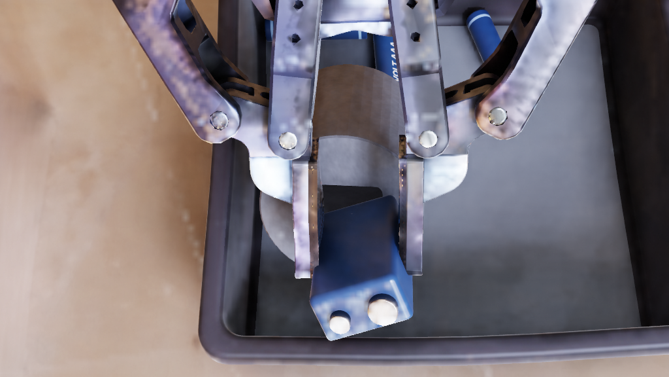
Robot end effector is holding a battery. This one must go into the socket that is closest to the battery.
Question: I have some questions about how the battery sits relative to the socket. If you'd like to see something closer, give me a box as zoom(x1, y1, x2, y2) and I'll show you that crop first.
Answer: zoom(220, 110, 480, 370)
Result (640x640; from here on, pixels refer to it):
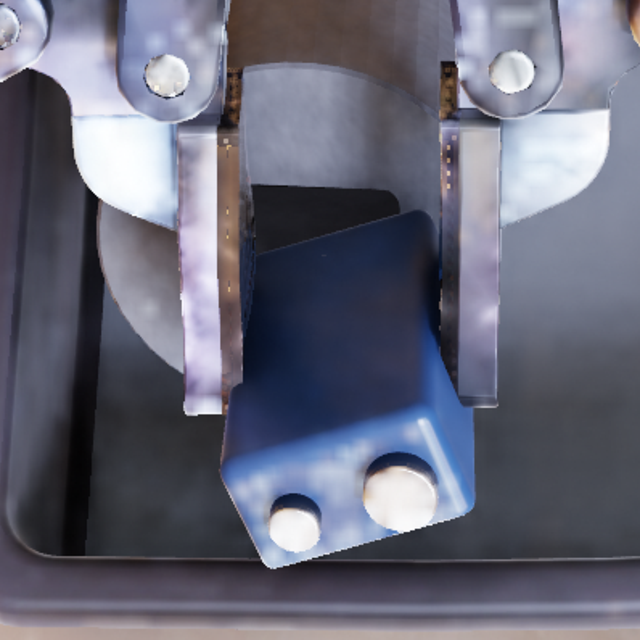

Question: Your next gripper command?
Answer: Twist the battery 20 degrees clockwise, as seen from its back end. Shift the battery 8.1 mm left and 1.4 mm closer to the camera. Then guide it straight in.

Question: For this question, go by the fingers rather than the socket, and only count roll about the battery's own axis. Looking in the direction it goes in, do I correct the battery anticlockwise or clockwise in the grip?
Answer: clockwise

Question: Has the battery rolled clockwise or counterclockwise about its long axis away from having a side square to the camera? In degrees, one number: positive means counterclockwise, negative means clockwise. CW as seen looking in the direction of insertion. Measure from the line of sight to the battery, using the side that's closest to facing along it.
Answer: +21
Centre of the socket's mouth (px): x=297, y=244
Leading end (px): x=358, y=278
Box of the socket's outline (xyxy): [193, 181, 403, 305]
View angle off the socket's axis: 32 degrees
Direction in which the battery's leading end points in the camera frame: [0.05, -0.50, 0.86]
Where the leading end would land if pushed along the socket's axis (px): x=360, y=259
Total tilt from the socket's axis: 1 degree
